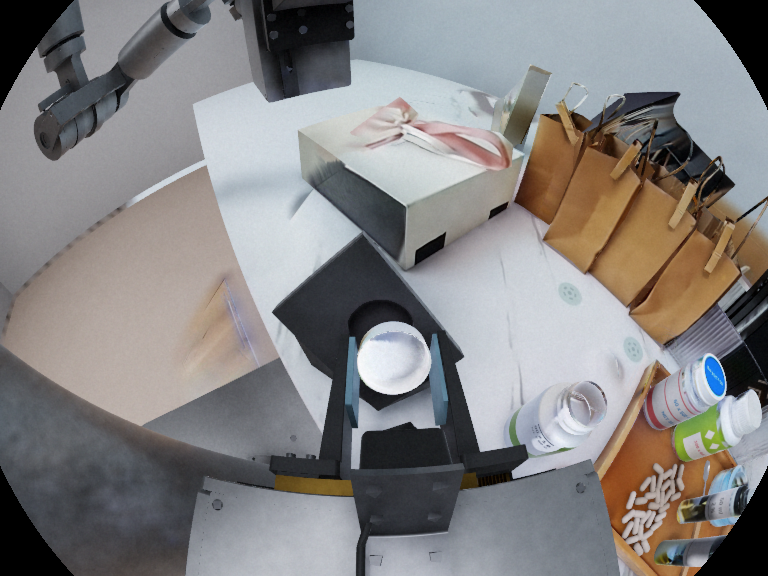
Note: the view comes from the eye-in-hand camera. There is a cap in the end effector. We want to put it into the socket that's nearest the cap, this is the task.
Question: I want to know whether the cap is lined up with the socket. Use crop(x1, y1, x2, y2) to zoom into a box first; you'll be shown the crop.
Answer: crop(320, 250, 500, 430)
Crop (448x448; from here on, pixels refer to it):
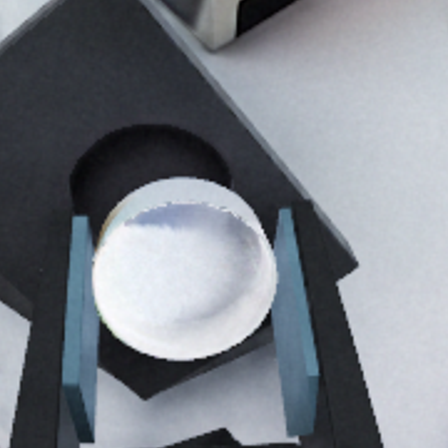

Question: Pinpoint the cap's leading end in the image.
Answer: [181, 254]

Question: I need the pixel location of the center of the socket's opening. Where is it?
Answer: [150, 201]

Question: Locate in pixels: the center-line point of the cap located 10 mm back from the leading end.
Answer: [183, 276]

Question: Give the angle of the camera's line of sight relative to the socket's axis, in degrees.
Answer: 29

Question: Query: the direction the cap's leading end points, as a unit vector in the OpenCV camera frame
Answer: [-0.01, -0.27, 0.96]

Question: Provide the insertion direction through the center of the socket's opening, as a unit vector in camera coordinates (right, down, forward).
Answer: [-0.02, -0.35, 0.94]

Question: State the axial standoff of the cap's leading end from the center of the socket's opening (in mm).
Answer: 14.6

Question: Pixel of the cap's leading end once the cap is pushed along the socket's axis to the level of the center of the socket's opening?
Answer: [178, 221]

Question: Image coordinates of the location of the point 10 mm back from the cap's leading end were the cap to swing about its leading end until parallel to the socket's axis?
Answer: [183, 279]

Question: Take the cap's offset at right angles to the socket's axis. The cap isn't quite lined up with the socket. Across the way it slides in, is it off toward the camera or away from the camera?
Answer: away

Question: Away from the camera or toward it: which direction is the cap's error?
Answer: Away from the camera.

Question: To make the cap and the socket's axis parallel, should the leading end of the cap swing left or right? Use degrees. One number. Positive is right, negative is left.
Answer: 0

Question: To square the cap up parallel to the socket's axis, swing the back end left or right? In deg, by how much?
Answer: 0°

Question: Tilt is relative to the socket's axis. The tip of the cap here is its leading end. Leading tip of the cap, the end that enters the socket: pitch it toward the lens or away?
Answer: Toward the lens
